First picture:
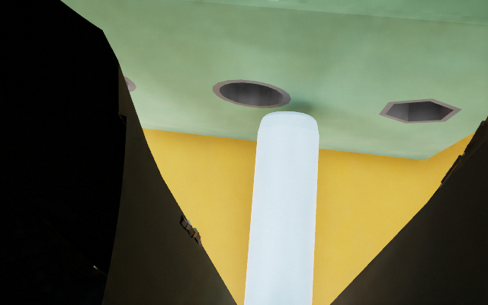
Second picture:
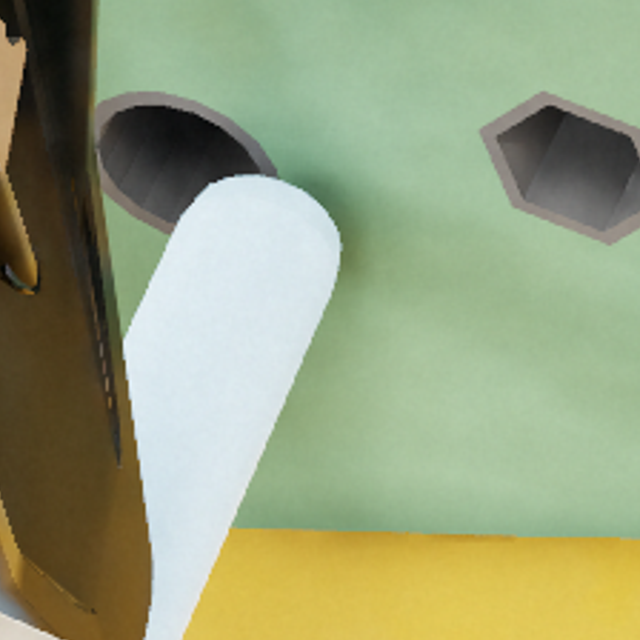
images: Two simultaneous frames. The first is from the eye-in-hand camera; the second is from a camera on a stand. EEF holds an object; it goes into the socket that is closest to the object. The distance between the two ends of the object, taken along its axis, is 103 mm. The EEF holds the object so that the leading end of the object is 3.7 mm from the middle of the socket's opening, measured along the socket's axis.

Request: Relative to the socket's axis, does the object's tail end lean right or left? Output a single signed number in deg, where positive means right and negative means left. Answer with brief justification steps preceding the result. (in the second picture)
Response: Leading end at (270, 222)
30 mm back along its center line: (149, 493)
If it were straight, that would be at (130, 491)
The difference has a component of 17.7 px right
At about 13.0 px/mm, that's 17.7 / 13.0 = 1.4 mm
Its tail end leans asin(1.4 / 30) = 3° that way, so its leading end points left
Answer: 3
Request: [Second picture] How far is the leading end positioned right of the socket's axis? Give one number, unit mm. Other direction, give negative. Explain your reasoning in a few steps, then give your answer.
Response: Leading end at (270, 222), socket at (180, 167)
Gap along the axis ≈ 3.7 mm
Pushed straight in, it lands at (287, 190)
Its miss has a component of 104.8 px right
Scale that way ≈ 12.52 px/mm
Offset = 104.8 / 12.52 = 8.4 mm
Answer: 8.4
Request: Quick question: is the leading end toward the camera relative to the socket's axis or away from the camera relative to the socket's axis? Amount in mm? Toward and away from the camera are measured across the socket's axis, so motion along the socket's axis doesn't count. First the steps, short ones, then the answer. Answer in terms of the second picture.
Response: The second picture: leading end at (270, 222), socket at (180, 167)
The first picture: leading end at (289, 118), socket at (251, 95)
Let g be the gap along the axis, d the offset away from the second picture's camera, and s the offset to the right in the second picture
s ≈ 8.4 mm
In the second picture it looks 0.4 mm out along the axis: 0.78 g + 0.63 d - 0.01 s = 0.4
In the first picture it looks 9.0 mm across the axis (right is positive): -0.56 d + 0.83 s = 9.0
Solving: g = 3.5 mm, d = -3.6 mm
Answer: toward, 3.6 mm
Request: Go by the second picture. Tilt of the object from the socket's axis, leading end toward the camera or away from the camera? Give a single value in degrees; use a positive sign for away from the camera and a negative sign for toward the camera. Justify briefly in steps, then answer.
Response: Leading end at (270, 222)
30 mm back along its center line: (149, 493)
If it were straight, that would be at (130, 491)
The difference has a component of 6.8 px toward the camera
At about 7.8 px/mm, that's 6.8 / 7.8 = 0.9 mm
Its tail end leans asin(0.9 / 30) = 2° that way, so its leading end points away from the camera
Answer: 2
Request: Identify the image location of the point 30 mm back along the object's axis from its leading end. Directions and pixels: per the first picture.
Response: (280, 256)
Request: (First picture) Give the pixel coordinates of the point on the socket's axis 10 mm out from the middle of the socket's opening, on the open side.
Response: (245, 138)
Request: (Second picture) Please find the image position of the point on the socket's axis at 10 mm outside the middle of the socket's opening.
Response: (134, 254)
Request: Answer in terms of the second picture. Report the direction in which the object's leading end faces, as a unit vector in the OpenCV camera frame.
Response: [0.30, -0.68, 0.67]
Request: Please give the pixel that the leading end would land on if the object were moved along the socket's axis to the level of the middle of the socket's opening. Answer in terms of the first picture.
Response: (291, 103)
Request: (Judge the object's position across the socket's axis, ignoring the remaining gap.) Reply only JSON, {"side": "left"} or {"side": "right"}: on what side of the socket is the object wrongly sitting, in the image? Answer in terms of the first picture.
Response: {"side": "right"}
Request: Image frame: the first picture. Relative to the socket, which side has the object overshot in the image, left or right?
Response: Right
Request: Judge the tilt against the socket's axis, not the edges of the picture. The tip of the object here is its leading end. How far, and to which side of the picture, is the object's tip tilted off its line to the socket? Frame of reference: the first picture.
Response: 3° to the left
